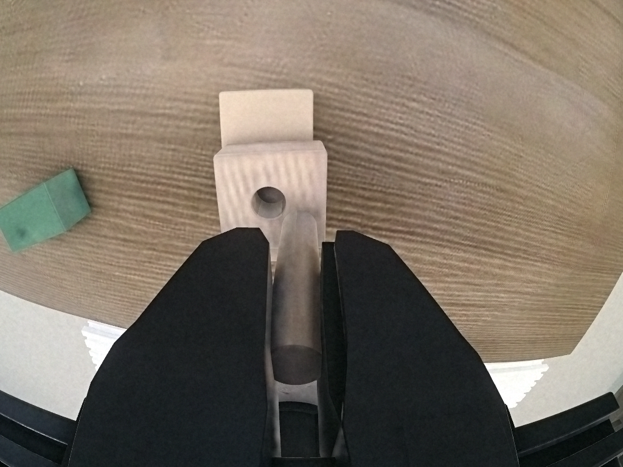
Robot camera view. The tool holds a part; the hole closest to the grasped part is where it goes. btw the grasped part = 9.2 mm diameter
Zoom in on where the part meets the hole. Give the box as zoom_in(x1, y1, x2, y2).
zoom_in(220, 150, 360, 290)
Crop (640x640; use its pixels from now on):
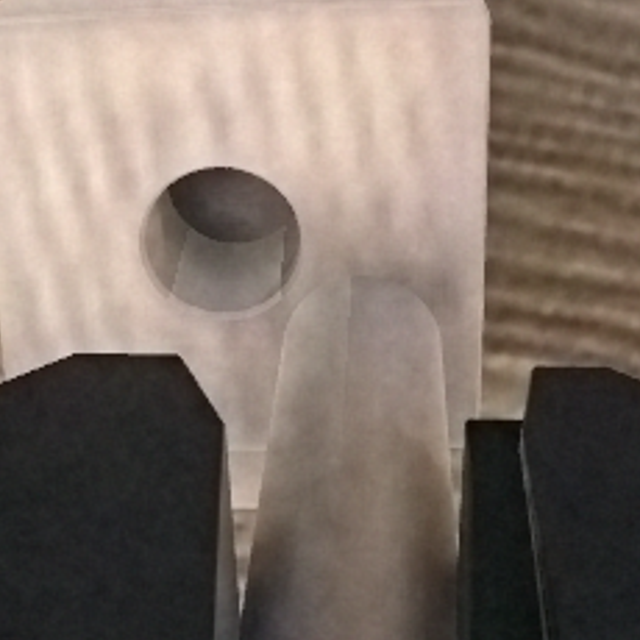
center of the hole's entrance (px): [221, 246]
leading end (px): [362, 346]
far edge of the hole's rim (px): [216, 319]
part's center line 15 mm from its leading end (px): [357, 473]
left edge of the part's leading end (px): [283, 338]
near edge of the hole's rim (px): [227, 170]
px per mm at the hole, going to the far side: 15.5
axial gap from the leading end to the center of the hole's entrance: 4.5 mm
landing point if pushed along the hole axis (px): [361, 314]
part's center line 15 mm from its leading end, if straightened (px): [365, 475]
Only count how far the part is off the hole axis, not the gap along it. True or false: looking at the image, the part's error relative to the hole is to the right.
True
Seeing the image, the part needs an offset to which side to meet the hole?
The left
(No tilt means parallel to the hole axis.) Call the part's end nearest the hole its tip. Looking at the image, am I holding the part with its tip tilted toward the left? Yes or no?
No
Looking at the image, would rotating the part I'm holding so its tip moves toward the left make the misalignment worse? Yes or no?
No
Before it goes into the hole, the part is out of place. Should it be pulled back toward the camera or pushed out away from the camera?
Pulled back
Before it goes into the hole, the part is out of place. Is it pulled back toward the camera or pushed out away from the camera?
Pushed out
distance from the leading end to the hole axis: 9.6 mm
